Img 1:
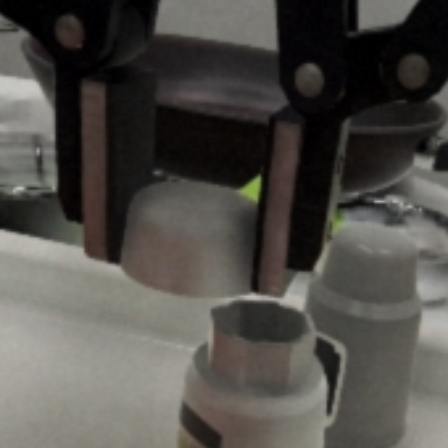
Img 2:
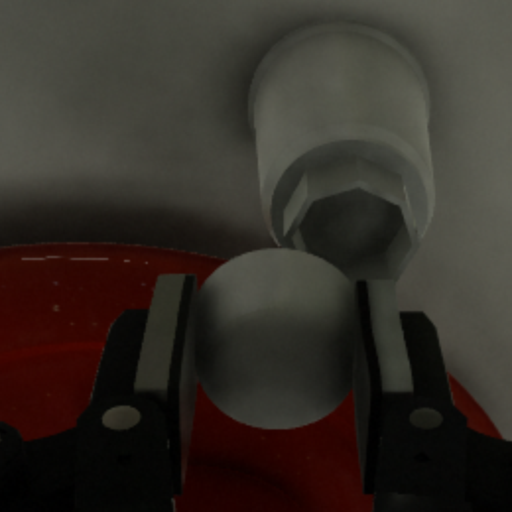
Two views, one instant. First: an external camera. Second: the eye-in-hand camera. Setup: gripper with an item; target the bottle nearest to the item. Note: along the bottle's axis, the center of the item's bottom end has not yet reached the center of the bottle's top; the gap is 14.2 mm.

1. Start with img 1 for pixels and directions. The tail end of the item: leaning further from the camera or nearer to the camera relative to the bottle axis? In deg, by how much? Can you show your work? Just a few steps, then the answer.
If it were straight, the item would be seen about 67° from end-on
It's seen about 69° from end-on
Its tail end leans 69 - 67 = 2° further from the camera, so its leading end points nearer to the camera
=> Further, 2°
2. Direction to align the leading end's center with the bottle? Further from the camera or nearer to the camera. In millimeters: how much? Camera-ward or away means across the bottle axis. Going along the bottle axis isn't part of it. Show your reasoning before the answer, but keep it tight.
Img 1: leading end at (197, 268), bottle at (264, 321)
Img 2: leading end at (278, 323), bottle at (352, 241)
Let g be the gap along the axis, d the offset away from img 1's camera, and s the offset to the right in img 1
s ≈ -16.1 mm
In img 1 it looks 9.8 mm out along the axis: 0.9 g + 0.44 d + 0.02 s = 9.8
In img 2 it looks 13.8 mm out along the axis: 0.5 g - 0.86 d - 0.08 s = 13.8
Solving: g = 14.3 mm, d = -6.2 mm
=> Further, 6.2 mm
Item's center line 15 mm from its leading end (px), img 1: (201, 202)
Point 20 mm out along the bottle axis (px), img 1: (272, 243)
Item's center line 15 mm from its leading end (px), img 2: (277, 370)
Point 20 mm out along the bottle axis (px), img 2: (358, 298)
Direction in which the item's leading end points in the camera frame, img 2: [-0.05, -0.54, 0.84]
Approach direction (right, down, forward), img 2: [-0.05, -0.56, 0.83]
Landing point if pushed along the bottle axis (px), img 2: (278, 283)
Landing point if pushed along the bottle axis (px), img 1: (194, 326)
